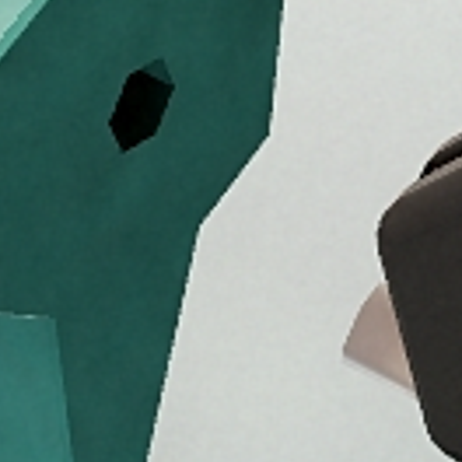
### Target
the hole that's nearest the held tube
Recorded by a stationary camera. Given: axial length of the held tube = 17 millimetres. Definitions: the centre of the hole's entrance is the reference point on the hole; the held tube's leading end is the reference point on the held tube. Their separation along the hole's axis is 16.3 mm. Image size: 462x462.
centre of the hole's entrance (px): [142, 105]
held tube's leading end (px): [360, 322]
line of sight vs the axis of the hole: 59°
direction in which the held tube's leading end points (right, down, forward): [-0.86, -0.44, 0.25]
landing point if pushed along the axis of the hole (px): [130, 208]
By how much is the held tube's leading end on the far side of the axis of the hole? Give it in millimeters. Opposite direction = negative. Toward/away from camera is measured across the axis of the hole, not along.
+4
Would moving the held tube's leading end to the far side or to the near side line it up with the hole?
near side
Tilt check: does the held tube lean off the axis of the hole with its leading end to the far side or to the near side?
near side
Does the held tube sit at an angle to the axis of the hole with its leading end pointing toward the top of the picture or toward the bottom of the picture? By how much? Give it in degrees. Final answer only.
1° up
